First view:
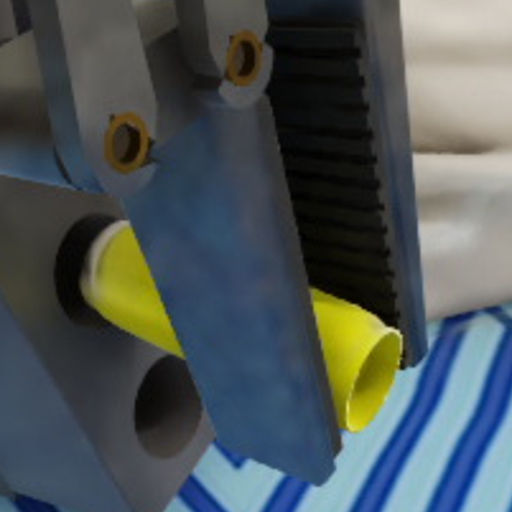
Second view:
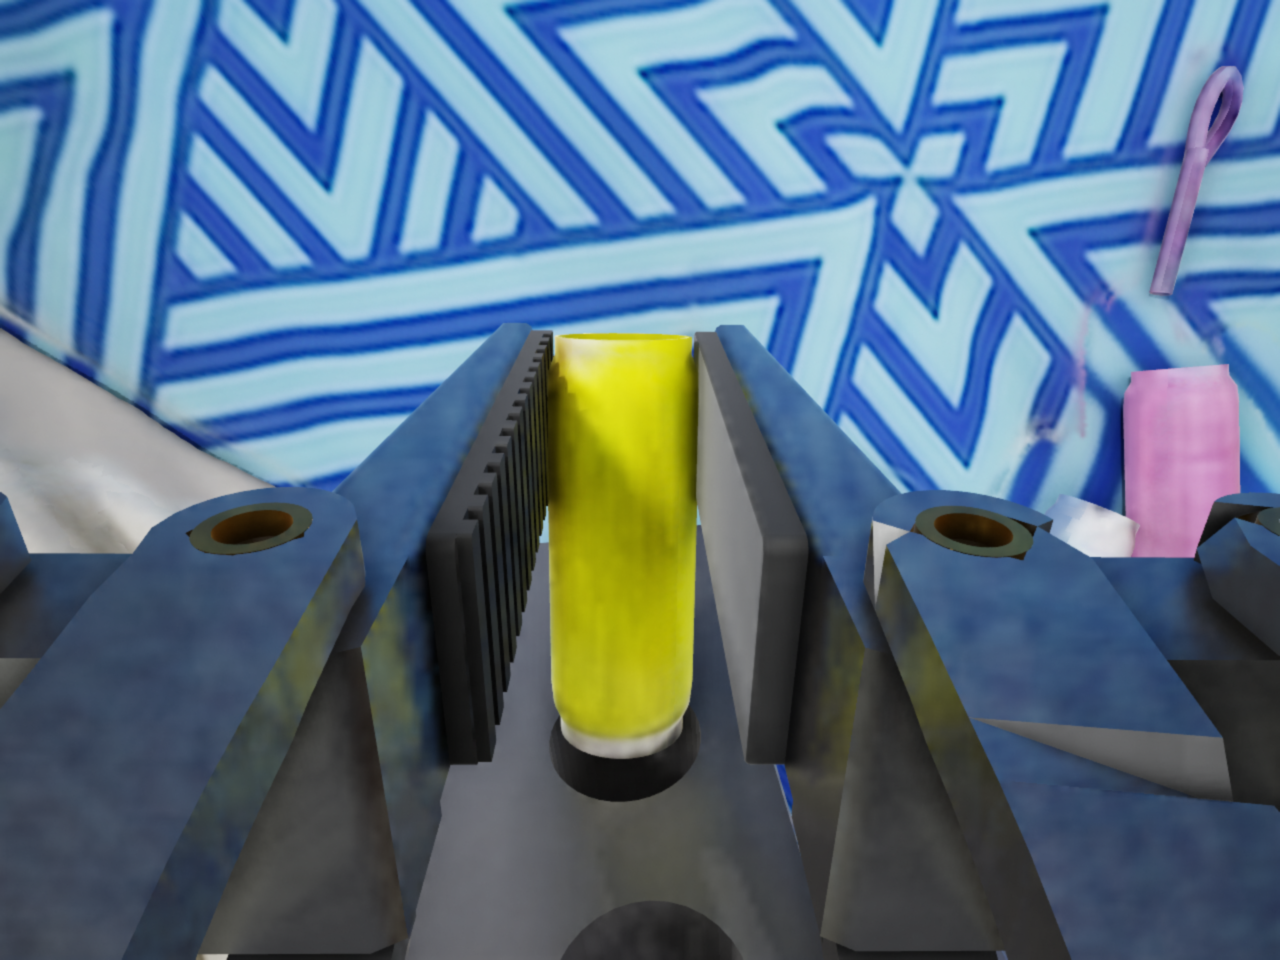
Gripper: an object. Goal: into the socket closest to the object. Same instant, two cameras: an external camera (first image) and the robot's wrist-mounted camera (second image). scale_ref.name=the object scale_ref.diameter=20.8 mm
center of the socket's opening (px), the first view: (98, 271)
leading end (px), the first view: (113, 264)
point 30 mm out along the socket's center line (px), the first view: (217, 281)
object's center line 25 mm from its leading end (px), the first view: (215, 310)
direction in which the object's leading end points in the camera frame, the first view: [-0.77, -0.34, 0.54]
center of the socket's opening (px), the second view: (624, 736)
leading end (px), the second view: (621, 723)
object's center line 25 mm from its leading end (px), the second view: (622, 565)
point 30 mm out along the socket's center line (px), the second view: (606, 582)
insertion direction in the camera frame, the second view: [0.08, 0.86, 0.50]
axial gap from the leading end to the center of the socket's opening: 5.0 mm
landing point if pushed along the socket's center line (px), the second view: (624, 746)
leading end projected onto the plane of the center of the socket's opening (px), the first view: (95, 263)
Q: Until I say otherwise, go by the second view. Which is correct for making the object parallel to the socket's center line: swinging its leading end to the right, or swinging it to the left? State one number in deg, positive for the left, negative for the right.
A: -7
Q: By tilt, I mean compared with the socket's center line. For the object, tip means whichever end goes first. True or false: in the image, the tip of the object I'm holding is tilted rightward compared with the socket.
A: False
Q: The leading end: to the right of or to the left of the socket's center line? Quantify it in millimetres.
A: 0.2 mm left
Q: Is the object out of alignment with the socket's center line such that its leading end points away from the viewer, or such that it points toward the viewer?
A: toward
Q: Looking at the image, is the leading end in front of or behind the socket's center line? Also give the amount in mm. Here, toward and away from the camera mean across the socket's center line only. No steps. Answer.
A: 2.0 mm in front
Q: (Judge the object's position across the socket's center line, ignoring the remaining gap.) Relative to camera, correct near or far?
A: Far
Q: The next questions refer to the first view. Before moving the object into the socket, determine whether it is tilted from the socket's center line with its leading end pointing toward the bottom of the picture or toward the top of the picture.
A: up
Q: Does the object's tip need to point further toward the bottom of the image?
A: Yes
